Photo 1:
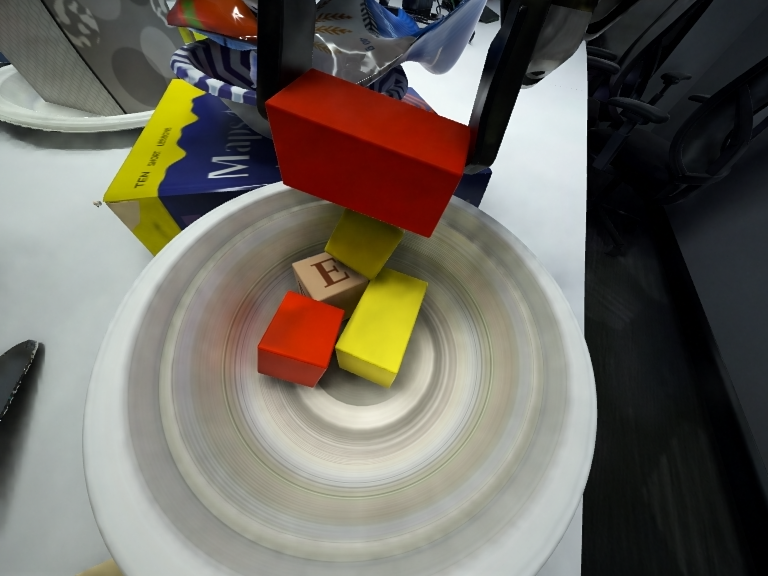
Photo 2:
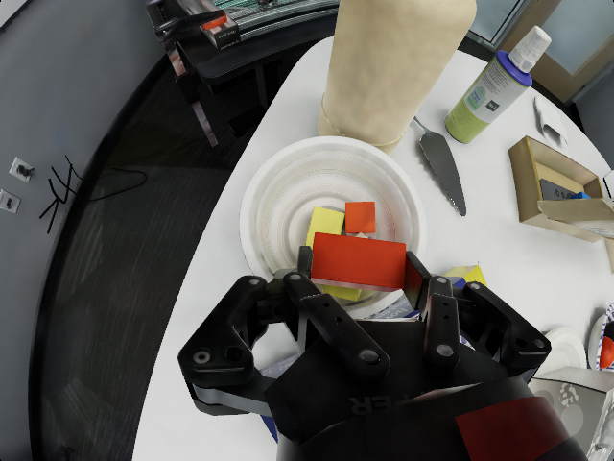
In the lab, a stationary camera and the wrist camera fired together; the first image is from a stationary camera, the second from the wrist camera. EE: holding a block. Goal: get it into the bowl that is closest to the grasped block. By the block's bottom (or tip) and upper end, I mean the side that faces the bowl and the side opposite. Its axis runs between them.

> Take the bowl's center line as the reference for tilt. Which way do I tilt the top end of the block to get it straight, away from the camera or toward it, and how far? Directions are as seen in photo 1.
Away from the camera, 6.2 degrees
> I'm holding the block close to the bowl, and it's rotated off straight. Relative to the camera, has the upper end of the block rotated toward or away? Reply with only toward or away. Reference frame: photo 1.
toward
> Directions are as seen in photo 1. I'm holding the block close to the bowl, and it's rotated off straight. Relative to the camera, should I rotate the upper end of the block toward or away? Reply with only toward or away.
away
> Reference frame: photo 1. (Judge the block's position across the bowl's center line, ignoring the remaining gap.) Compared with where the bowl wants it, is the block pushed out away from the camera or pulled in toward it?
Pushed out
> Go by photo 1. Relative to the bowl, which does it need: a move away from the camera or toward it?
toward
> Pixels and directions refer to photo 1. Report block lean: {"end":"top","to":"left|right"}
{"end":"top","to":"right"}
